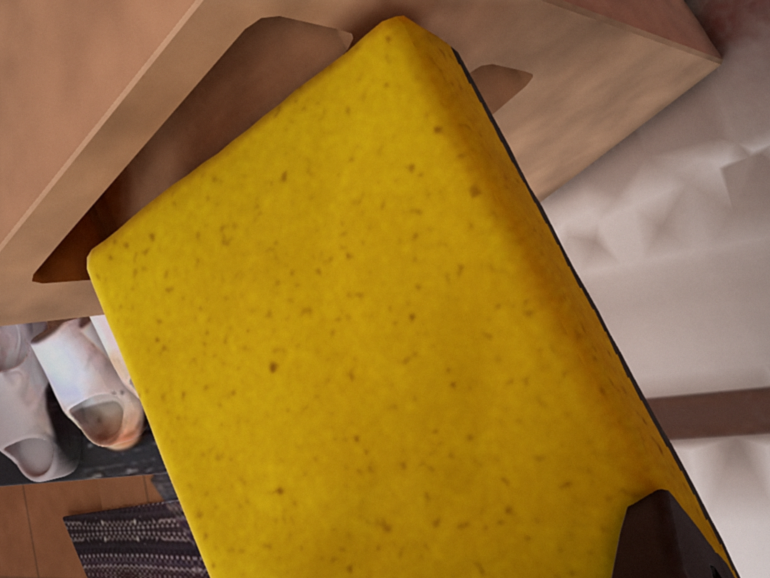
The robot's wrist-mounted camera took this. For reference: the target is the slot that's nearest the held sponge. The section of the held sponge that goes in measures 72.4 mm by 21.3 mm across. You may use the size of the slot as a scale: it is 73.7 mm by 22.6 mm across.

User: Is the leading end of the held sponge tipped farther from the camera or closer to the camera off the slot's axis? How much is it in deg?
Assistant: 1° closer
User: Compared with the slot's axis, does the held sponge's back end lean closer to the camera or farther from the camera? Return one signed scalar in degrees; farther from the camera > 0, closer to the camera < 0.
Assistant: 1
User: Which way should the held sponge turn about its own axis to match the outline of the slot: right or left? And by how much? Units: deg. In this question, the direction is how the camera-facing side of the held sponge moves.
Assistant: 11° left
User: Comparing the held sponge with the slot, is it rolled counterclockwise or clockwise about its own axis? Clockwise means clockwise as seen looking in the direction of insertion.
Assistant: clockwise
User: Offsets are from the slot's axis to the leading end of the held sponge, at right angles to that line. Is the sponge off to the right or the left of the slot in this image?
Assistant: The right
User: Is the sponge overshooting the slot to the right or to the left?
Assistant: right
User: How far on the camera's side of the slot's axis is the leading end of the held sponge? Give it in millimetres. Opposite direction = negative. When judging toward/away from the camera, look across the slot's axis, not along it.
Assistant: 2.1
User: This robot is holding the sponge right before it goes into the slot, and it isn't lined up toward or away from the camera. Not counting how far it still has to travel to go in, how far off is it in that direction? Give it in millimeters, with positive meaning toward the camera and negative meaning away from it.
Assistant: +2.1 mm
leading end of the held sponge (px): [256, 148]
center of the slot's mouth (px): [181, 168]
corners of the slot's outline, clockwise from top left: [260, 11], [362, 34], [126, 277], [23, 284]
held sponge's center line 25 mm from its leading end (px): [316, 276]
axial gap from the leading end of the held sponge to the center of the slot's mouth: 3.5 mm
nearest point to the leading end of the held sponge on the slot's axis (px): [189, 185]
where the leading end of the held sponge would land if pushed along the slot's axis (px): [247, 131]
